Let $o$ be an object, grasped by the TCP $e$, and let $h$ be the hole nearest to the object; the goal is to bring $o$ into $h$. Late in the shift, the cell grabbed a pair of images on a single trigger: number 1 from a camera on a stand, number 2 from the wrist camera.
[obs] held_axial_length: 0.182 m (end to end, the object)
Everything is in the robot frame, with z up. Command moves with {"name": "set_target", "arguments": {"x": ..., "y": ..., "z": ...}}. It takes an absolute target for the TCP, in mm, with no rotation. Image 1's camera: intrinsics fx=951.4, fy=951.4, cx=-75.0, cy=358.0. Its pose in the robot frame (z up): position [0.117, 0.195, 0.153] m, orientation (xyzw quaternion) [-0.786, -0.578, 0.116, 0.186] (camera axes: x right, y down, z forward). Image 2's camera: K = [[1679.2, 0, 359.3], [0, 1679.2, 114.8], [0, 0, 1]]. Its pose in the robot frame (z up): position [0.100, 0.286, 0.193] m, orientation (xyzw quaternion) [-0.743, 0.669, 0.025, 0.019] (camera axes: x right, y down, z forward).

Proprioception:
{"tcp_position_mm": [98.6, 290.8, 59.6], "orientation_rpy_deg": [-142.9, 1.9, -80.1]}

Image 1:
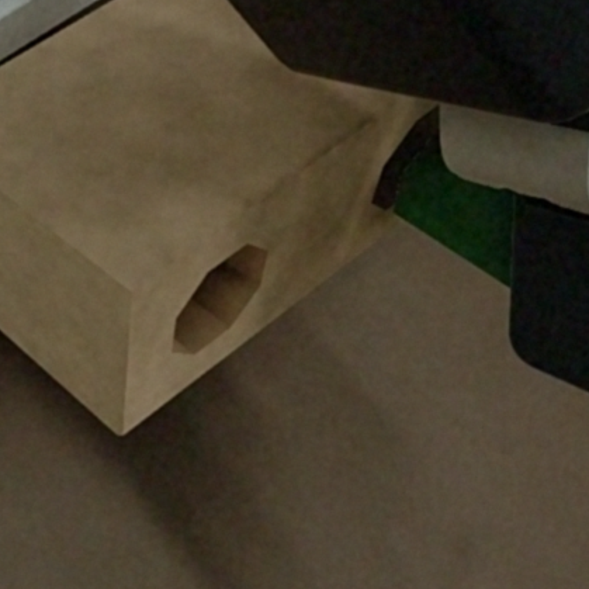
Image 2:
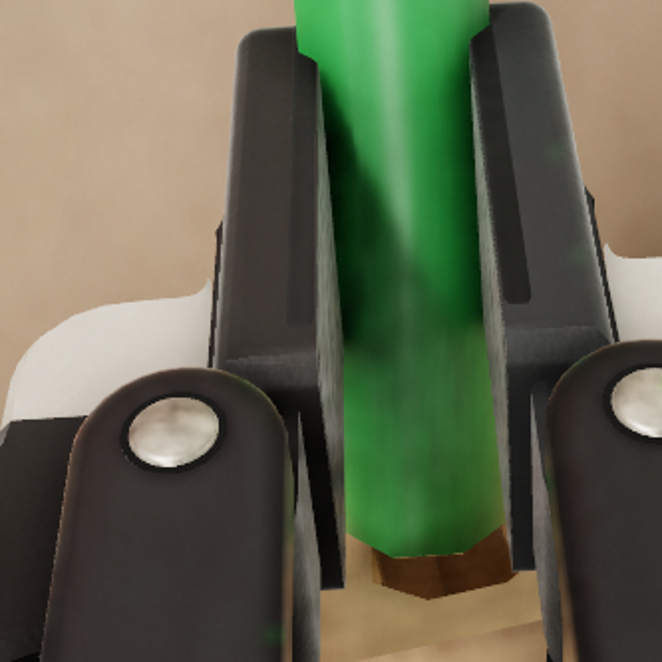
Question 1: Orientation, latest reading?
[-142.9, 1.9, -80.1]
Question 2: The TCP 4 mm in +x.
{"name": "set_target", "arguments": {"x": 102.6, "y": 290.8, "z": 59.6}}
